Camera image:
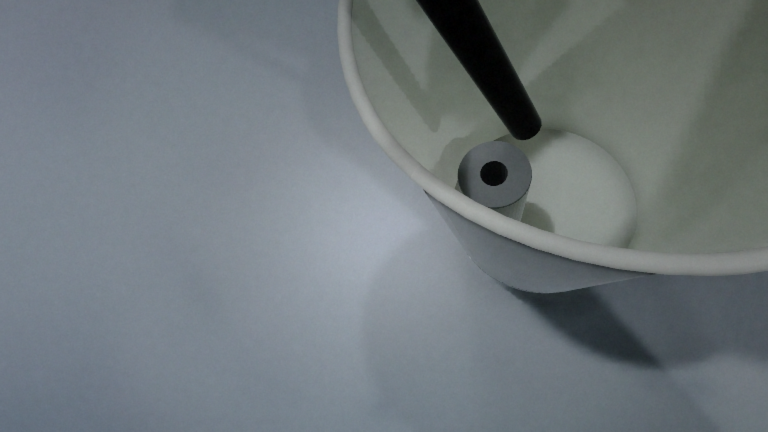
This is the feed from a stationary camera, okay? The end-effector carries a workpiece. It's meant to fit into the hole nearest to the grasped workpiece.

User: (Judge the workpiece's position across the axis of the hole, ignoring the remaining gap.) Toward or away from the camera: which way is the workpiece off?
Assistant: Toward the camera
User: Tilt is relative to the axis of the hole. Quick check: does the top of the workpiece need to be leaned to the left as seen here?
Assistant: No.
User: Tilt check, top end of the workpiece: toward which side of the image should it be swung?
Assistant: Right
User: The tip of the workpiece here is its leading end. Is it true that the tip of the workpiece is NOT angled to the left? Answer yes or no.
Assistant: yes
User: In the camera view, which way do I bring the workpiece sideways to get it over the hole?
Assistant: To the left
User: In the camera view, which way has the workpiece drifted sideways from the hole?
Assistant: To the right
